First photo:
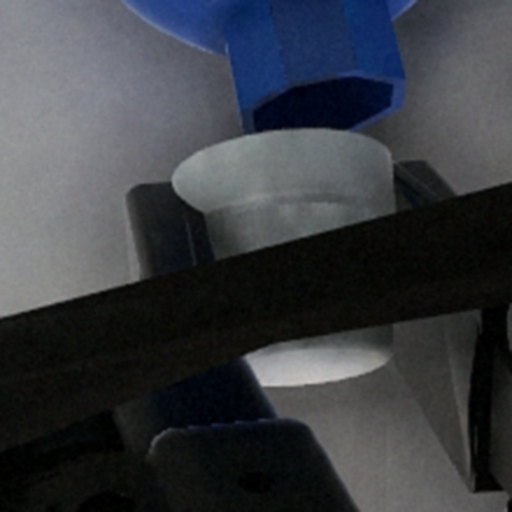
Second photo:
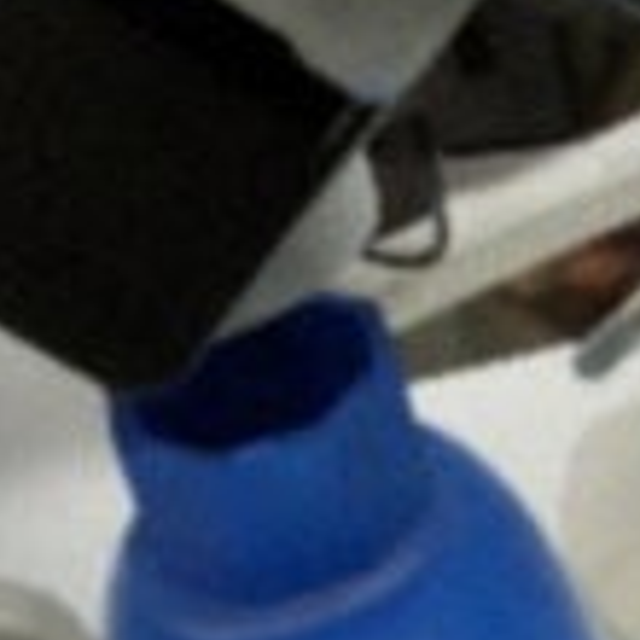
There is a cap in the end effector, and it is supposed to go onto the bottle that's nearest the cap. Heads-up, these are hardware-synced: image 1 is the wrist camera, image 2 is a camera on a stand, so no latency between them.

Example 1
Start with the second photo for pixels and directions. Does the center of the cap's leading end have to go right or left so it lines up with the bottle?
Right
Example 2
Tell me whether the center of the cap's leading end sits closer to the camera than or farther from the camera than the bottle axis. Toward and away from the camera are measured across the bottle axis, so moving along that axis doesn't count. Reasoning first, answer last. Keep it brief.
The second photo: leading end at (190, 259), bottle at (249, 370)
The first photo: leading end at (279, 167), bottle at (322, 108)
Let g be the gap along the axis, d the offset away from the second photo's camera, and s the offset to the right in the second photo
s ≈ -1.6 mm
In the second photo it looks 7.9 mm out along the axis: 0.85 g + 0.53 d = 7.9
In the first photo it looks -6.1 mm across the axis (right is positive): -1.0 d + 0.04 s = -6.1
Solving: g = 5.5 mm, d = 6.0 mm
=> Farther
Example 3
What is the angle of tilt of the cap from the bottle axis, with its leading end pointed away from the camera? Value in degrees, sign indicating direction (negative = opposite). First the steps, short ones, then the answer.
Leading end at (190, 259)
10 mm back along its center line: (149, 121)
If it were straight, that would be at (149, 124)
The difference has a component of 3.8 px farther from the camera
At about 6.97 px/mm, that's 3.8 / 6.97 = 0.5 mm
Its rear end leans asin(0.5 / 10) = 3° that way, so its leading end points closer to the camera
=> -3
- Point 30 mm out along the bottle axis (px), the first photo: (378, 361)
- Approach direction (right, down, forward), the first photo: [-0.11, -0.92, 0.38]
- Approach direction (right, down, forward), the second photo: [0.14, 0.85, 0.51]
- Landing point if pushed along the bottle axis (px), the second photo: (212, 330)
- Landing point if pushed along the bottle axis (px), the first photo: (270, 124)
